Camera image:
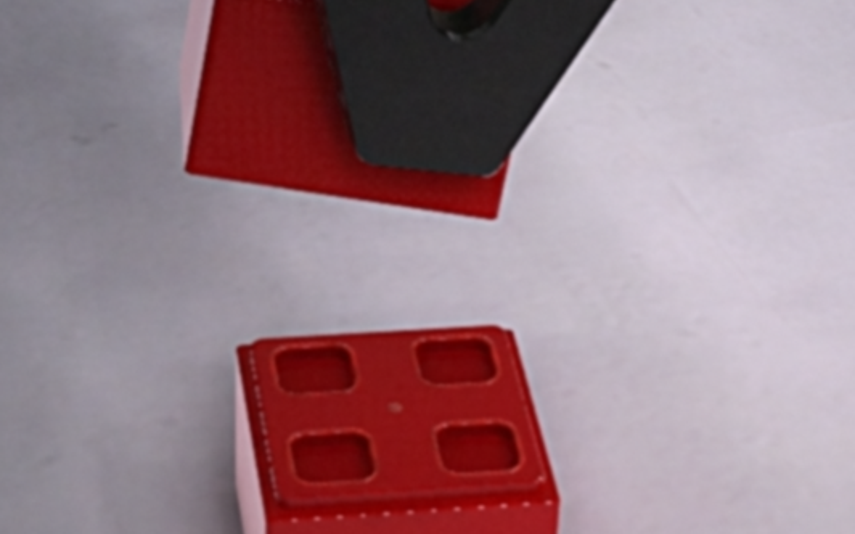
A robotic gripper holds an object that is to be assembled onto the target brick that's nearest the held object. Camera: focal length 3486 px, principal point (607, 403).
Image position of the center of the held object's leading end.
(333, 142)

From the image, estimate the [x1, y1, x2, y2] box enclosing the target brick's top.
[247, 321, 549, 499]

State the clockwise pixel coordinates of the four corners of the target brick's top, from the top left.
(247, 336), (505, 321), (549, 481), (276, 499)

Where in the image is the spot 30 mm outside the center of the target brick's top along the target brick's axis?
(402, 172)

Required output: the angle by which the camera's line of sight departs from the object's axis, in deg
70

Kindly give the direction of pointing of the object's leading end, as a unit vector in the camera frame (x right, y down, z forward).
[-0.21, 0.90, 0.39]

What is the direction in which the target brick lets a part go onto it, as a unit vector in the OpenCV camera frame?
[-0.06, 0.80, 0.60]

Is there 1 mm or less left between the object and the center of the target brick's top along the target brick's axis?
no

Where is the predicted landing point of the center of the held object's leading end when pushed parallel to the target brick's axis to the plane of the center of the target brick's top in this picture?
(328, 399)

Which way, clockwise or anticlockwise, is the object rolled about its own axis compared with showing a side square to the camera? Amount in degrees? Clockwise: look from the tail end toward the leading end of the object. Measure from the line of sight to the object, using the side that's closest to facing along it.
7 degrees anticlockwise

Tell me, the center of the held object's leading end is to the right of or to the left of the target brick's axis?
left

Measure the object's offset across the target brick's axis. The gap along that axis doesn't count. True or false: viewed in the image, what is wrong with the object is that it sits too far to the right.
False

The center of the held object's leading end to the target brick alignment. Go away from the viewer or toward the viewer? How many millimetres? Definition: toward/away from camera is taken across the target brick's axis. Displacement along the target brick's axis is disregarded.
1 mm toward

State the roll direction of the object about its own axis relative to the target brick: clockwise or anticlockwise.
clockwise

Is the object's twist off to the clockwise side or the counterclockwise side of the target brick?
clockwise

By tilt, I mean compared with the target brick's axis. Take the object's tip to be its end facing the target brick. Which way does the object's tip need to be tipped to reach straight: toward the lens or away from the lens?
Away from the lens, by 13°.

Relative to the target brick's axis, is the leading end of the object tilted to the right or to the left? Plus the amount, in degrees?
9 degrees left

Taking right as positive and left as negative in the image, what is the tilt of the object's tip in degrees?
-9°

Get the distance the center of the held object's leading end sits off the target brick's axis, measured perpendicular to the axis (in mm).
7
